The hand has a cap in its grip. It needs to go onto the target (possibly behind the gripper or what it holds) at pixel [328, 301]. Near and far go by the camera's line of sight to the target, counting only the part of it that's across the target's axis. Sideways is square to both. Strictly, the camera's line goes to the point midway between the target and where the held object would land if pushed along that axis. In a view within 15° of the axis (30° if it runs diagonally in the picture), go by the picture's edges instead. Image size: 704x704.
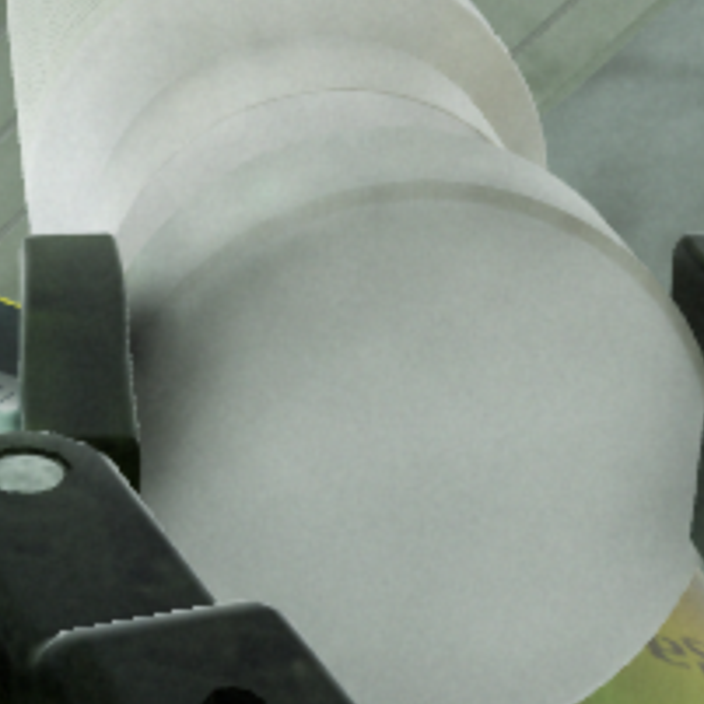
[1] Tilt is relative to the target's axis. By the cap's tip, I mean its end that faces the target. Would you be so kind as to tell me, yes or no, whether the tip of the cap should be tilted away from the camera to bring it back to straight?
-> No
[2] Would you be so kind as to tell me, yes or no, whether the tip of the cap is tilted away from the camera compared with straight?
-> Yes
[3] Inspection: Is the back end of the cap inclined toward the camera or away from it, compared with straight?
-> The back end is inclined 6.0° toward the camera.
